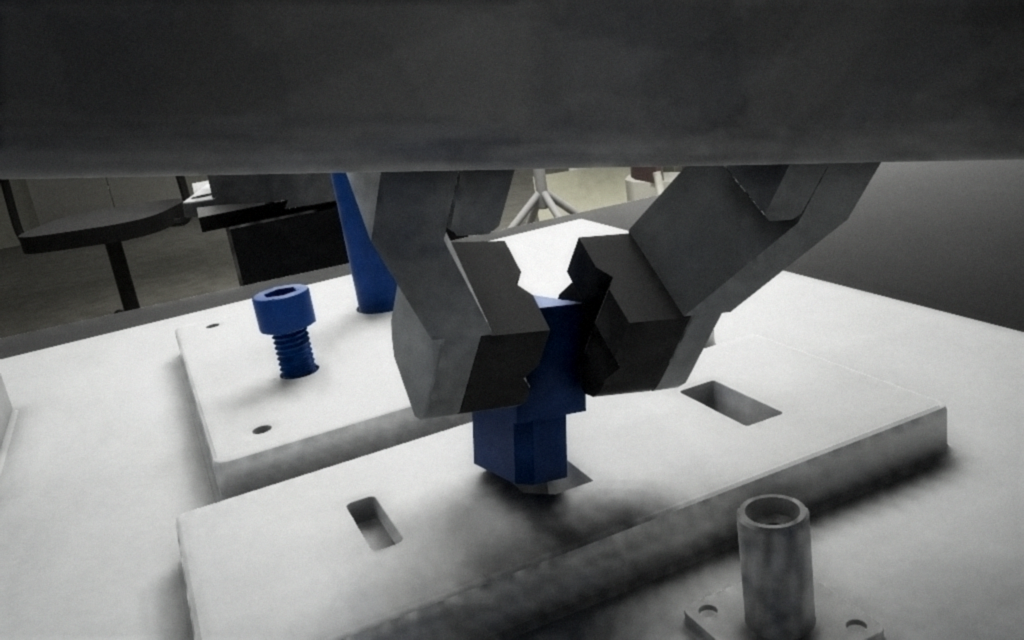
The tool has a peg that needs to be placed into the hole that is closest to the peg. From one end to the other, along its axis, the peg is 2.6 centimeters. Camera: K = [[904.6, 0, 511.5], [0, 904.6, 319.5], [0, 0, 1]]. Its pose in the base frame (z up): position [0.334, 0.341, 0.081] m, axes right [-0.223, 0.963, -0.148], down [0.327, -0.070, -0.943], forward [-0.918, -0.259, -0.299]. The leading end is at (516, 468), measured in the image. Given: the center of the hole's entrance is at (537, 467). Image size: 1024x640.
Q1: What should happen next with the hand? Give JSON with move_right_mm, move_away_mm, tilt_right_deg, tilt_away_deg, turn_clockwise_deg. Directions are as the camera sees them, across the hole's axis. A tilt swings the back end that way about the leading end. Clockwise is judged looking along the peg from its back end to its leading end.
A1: {"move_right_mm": 3.3, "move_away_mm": 3.2, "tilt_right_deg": -7, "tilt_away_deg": -9, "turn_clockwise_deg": 0}
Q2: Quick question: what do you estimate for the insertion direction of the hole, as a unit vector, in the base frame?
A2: [0.00, 0.00, -1.00]
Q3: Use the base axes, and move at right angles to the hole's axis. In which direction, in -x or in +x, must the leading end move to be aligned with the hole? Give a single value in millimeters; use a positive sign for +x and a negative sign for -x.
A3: -4.0
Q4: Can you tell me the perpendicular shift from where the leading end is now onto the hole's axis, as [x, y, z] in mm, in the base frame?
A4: [-4.0, 2.3, 0.0]
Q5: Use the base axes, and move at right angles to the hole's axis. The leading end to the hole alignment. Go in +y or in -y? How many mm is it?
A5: +y, 2.3 mm
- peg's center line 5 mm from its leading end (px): (515, 437)
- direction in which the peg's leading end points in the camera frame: [0.03, 0.99, 0.14]
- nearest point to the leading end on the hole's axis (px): (535, 456)
